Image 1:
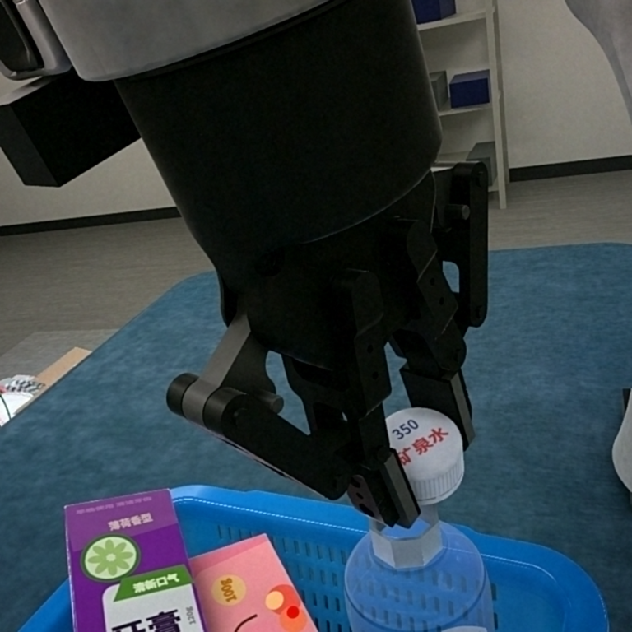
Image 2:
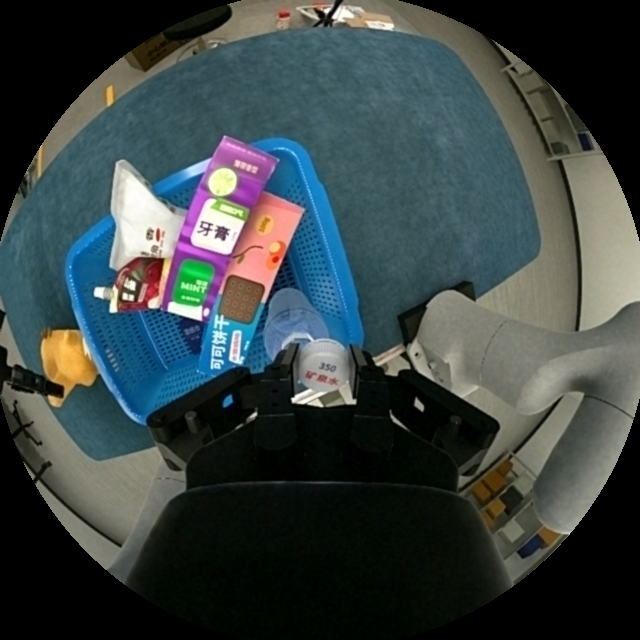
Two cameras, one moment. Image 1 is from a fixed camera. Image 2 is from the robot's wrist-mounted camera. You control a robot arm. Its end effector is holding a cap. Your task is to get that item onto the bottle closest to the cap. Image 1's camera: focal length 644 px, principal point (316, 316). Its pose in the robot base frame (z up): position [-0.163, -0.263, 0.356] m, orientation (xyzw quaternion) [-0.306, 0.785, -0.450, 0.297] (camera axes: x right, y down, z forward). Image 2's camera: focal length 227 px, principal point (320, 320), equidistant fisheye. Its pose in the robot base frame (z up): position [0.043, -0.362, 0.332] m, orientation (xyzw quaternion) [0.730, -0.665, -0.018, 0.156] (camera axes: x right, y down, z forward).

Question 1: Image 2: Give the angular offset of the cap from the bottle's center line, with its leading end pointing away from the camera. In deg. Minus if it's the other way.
-8
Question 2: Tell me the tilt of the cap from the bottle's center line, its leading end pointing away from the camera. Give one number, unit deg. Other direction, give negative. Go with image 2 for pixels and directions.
-8
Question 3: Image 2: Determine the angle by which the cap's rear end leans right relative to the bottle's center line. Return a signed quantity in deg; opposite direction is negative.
-14
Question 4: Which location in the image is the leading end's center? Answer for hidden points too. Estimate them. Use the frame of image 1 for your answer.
(419, 467)
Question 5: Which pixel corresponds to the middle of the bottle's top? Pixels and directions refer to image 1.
(403, 514)
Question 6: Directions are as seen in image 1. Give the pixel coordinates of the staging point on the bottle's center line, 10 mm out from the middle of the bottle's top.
(399, 494)
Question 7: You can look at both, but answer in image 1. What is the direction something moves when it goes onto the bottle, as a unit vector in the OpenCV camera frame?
[0.19, 0.89, 0.42]
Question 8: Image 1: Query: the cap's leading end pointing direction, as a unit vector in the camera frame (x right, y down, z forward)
[0.17, 0.74, 0.65]
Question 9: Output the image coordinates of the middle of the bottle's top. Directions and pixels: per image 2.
(300, 355)
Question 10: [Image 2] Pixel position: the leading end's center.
(324, 359)
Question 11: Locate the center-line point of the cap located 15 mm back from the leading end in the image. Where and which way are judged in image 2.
(324, 373)
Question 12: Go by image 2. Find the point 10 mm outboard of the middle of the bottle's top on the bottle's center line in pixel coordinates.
(302, 360)
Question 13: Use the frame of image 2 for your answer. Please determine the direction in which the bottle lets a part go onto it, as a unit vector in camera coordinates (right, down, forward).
[-0.18, -0.25, 0.95]
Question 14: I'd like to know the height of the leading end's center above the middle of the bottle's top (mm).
11.4 mm
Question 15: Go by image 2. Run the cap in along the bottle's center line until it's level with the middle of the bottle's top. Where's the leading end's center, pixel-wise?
(320, 352)
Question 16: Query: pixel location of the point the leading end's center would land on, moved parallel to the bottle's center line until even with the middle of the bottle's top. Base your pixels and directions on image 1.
(423, 490)
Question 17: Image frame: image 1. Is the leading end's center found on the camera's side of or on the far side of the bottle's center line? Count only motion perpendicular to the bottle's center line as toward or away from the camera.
Far side
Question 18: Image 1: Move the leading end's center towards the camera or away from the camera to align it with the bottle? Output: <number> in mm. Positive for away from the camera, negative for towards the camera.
-11.6
